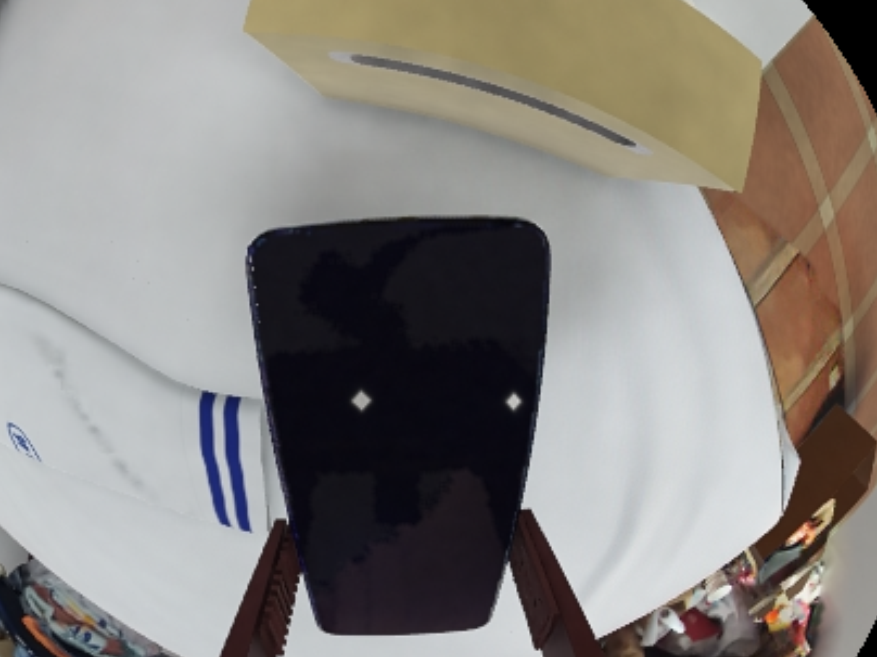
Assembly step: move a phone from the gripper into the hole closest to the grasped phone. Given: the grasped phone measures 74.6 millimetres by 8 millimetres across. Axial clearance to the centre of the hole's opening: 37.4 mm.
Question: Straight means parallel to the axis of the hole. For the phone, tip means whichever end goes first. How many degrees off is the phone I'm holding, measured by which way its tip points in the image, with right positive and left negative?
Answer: -16°
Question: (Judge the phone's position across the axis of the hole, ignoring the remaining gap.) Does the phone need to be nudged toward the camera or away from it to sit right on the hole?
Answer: Away from it
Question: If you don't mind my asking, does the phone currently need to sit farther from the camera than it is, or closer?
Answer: farther
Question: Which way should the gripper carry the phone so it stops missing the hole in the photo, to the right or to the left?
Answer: It should carry it to the right.
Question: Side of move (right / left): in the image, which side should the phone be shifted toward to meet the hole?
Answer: Right
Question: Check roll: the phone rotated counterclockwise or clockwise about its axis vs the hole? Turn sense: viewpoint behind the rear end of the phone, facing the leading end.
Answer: clockwise
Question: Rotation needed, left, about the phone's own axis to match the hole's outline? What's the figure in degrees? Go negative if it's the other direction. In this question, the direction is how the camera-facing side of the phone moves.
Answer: 4
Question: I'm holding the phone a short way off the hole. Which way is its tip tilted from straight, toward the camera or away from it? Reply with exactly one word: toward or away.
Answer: away
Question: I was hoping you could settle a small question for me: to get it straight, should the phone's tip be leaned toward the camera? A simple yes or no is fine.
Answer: Yes
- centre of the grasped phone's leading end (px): [398, 216]
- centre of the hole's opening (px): [502, 92]
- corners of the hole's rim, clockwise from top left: [347, 53], [641, 145], [625, 147], [353, 63]
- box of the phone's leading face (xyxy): [259, 214, 535, 227]
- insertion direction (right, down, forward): [0.20, -0.86, -0.46]
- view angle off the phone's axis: 89°
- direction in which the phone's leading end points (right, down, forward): [-0.06, -0.93, -0.35]
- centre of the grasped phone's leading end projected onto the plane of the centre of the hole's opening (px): [433, 65]
